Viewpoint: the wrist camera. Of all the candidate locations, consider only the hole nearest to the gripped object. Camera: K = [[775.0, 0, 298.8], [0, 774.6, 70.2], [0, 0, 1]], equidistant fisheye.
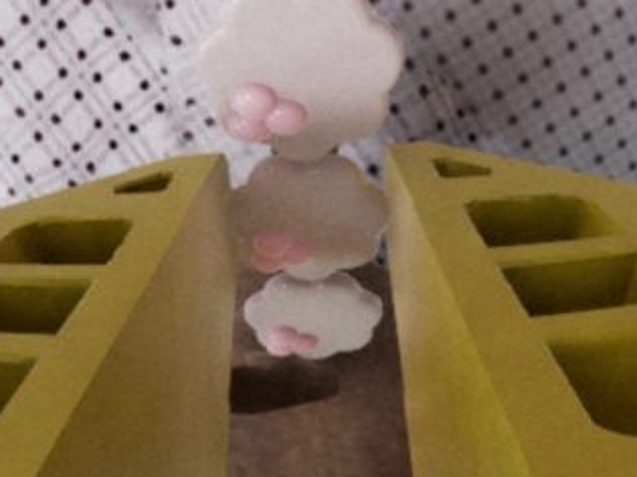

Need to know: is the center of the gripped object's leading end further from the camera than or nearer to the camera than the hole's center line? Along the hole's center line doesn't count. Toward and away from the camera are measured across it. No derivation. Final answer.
further
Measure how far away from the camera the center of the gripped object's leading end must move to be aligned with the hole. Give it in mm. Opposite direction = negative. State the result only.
-2.9
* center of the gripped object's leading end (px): (315, 353)
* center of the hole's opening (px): (267, 382)
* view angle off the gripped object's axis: 27 deg
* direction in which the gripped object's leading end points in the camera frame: [0.04, 0.74, 0.67]
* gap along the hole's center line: 2.7 mm
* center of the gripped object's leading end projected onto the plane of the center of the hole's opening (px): (315, 361)
